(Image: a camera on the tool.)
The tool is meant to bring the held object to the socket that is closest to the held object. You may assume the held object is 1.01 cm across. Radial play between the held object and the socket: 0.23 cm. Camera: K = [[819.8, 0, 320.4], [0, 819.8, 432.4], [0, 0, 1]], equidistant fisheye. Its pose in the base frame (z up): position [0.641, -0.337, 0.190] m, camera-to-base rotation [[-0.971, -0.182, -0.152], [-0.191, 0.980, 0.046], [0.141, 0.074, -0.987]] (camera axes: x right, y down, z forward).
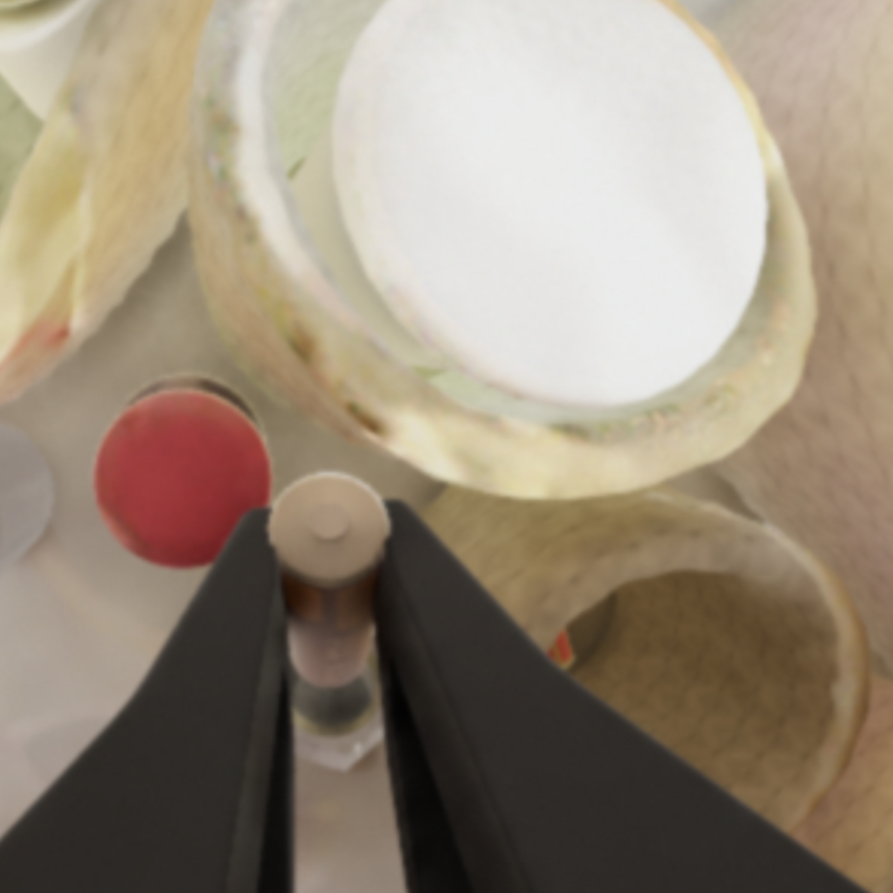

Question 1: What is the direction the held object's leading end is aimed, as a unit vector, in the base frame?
[-0.23, 0.52, -0.82]

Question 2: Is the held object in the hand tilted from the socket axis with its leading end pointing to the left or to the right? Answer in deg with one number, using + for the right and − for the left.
0

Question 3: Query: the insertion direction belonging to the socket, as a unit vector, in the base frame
[-0.24, 0.55, -0.80]

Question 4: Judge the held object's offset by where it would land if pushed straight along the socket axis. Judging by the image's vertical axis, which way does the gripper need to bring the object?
Up

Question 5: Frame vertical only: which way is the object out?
Toward the bottom

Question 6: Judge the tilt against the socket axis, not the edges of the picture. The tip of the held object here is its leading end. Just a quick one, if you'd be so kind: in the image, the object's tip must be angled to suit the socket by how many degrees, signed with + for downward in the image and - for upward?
+2°

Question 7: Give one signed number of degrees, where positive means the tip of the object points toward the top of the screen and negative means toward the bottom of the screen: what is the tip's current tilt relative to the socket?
2
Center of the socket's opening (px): (331, 684)
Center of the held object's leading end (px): (329, 651)
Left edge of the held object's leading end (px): (291, 651)
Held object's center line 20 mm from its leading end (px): (329, 607)

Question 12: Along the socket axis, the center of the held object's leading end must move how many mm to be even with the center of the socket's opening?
Hard to tell from nearly end-on: probably 24 to 39 mm. A look from the side would settle it.
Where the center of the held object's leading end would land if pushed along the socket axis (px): (330, 703)
